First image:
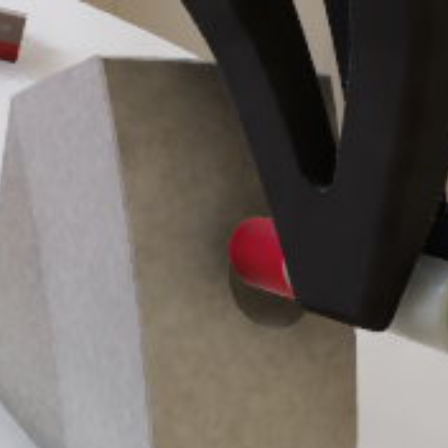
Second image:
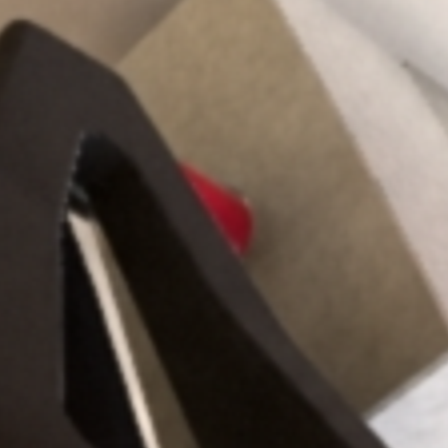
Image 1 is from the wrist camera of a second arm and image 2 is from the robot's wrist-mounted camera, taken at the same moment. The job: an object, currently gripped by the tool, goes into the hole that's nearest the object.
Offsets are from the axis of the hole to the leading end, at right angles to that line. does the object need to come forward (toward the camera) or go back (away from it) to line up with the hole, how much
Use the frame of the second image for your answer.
back, 5.3 mm
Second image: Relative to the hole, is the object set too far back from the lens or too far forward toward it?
Too far forward toward the lens, 5.3 mm.
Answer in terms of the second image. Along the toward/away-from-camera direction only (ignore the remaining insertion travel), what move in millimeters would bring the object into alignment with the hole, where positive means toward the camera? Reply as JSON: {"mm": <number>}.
{"mm": -5.3}
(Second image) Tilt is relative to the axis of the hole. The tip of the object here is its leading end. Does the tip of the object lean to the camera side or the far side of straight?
It leans to the camera side, by 6°.
